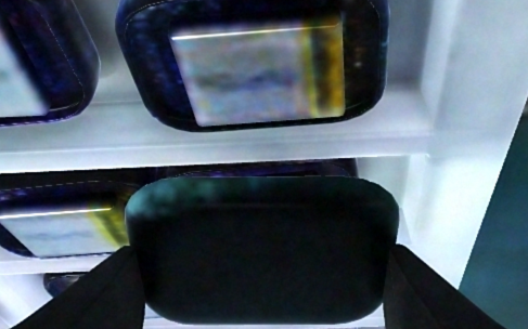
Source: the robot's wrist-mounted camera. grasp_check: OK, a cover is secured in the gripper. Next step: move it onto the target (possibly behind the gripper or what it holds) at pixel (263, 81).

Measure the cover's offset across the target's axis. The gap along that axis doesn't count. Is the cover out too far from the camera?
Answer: Yes

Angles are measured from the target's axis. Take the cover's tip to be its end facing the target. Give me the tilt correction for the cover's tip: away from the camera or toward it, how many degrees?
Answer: Toward the camera, 13°

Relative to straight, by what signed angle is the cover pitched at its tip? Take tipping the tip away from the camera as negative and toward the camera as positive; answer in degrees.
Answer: -13°

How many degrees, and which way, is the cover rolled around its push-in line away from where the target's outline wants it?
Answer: 6° clockwise.

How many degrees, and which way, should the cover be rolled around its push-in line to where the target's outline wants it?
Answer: 6° counterclockwise.
